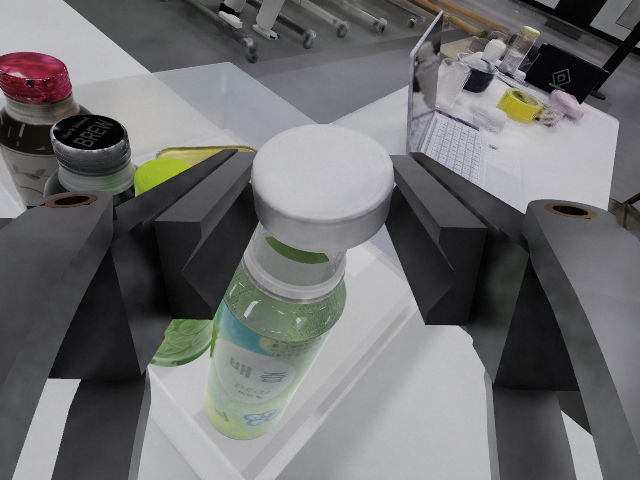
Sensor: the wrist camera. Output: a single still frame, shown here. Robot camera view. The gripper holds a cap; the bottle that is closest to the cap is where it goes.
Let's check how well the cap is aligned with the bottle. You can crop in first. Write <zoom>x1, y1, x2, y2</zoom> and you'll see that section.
<zoom>170, 90, 410, 330</zoom>
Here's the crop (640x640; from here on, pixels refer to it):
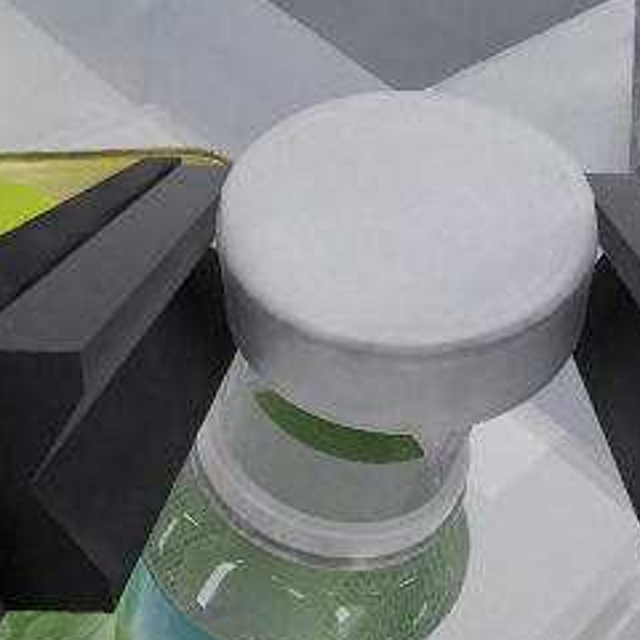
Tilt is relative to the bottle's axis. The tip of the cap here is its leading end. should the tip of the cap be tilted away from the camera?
no
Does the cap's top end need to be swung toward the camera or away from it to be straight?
The top end needs to be swung away from the camera.
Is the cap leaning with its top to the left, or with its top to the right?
Top to the left
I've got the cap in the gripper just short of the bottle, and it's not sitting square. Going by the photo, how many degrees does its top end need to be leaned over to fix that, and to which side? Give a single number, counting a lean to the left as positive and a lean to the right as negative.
-13°
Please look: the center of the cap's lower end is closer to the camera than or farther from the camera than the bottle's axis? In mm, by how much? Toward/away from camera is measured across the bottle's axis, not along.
8.4 mm closer
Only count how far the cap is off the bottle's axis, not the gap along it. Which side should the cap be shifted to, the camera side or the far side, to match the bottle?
The far side, 8.4 mm.
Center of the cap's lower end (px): (405, 288)
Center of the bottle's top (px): (358, 371)
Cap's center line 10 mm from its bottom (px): (407, 222)
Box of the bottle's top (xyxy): [231, 285, 476, 474]
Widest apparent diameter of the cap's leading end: 359 px
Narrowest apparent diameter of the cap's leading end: 264 px
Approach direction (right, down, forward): [-0.26, 0.66, 0.71]
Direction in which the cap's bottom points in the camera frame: [-0.01, 0.60, 0.80]
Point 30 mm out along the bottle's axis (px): (420, 194)
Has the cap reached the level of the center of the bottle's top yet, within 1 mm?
No
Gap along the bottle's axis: 23.2 mm
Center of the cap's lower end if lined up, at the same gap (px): (404, 240)
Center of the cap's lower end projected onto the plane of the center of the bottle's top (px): (357, 419)
